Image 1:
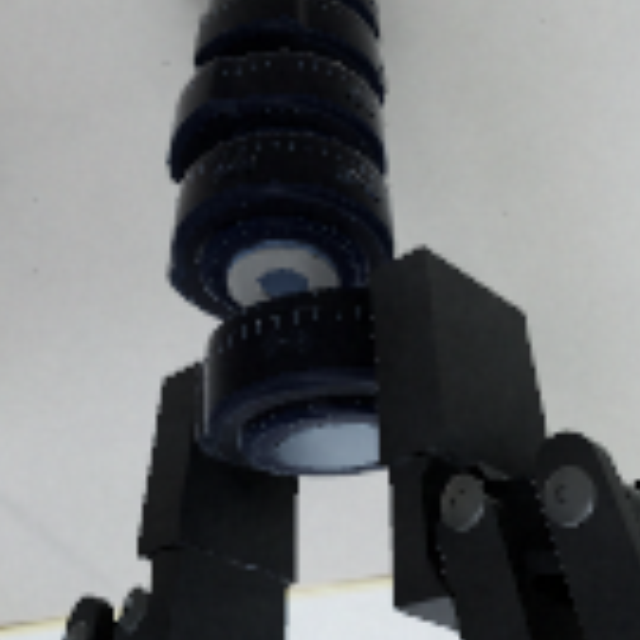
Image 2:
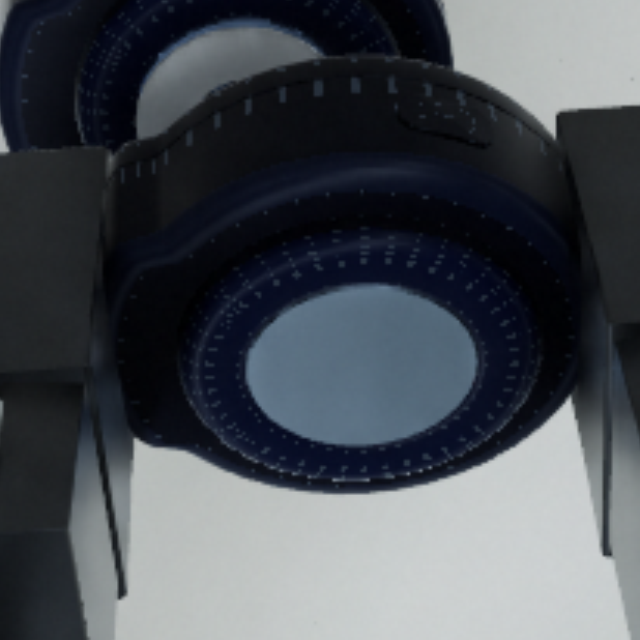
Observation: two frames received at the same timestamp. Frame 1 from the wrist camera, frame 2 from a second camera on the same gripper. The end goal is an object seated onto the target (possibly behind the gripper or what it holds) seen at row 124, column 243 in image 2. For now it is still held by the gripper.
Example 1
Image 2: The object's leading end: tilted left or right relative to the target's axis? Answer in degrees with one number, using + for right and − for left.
+3
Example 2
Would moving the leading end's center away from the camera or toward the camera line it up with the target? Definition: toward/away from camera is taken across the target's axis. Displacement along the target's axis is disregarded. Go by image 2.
Toward
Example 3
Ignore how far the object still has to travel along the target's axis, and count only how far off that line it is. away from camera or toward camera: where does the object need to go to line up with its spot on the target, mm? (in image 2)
toward camera, 2.6 mm
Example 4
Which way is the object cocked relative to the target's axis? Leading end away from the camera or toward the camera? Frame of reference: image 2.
Toward
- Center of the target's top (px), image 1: [282, 285]
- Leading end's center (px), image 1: [325, 346]
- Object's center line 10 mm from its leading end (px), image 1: [331, 430]
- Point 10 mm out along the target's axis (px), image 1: [280, 354]
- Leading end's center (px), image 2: [336, 230]
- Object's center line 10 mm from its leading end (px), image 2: [345, 344]
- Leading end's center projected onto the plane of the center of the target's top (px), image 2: [322, 146]
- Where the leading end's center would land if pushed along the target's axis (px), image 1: [324, 277]
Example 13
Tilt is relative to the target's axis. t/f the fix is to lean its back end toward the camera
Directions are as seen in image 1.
true
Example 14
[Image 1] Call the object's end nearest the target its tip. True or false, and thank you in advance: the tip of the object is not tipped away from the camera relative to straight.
True
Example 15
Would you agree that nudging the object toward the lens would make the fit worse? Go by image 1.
Yes
